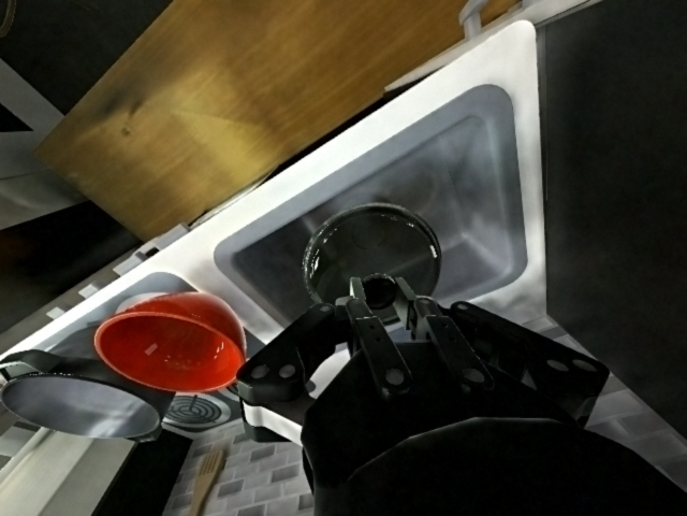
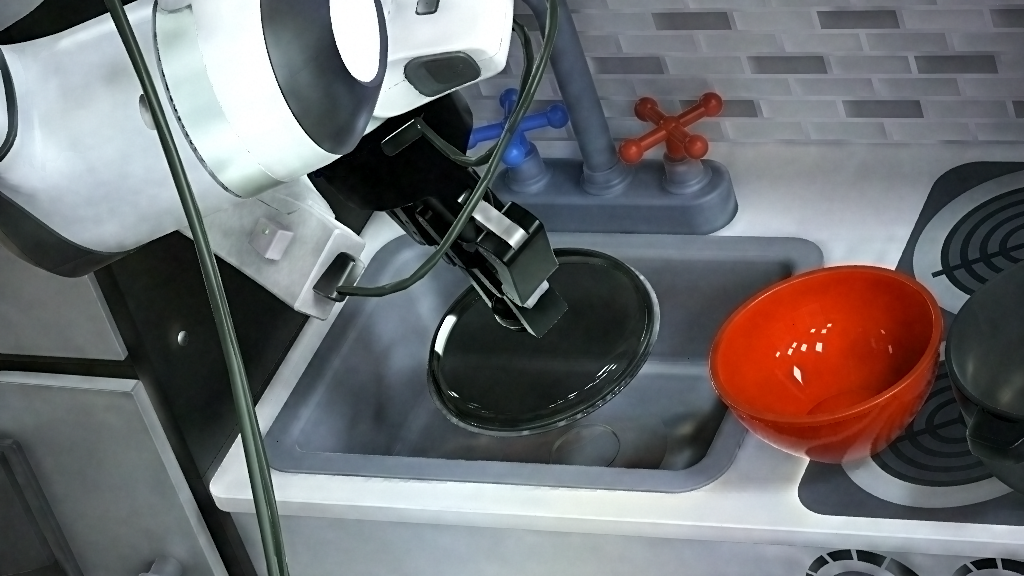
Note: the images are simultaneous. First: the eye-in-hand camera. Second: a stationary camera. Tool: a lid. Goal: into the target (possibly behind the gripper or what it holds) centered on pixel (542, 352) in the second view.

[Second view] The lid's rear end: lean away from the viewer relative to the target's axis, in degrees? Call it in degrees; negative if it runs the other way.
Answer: -5
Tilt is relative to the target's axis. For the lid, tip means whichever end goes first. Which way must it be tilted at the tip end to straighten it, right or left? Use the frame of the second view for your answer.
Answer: left
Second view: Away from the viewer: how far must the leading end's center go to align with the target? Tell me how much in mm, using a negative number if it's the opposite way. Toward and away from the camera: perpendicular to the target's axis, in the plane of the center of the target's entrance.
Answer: 11.0
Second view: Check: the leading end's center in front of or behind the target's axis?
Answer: In front
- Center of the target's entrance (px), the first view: (380, 266)
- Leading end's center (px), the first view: (371, 270)
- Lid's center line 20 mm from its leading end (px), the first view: (375, 283)
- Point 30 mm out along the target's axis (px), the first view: (387, 287)
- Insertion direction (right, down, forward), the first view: [-0.06, -0.54, 0.84]
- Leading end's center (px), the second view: (543, 346)
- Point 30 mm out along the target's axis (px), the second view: (525, 306)
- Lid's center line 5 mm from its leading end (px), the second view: (540, 339)
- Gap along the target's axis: 11.4 mm
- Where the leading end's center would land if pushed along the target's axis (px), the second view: (549, 363)
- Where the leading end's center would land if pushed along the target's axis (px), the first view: (369, 263)
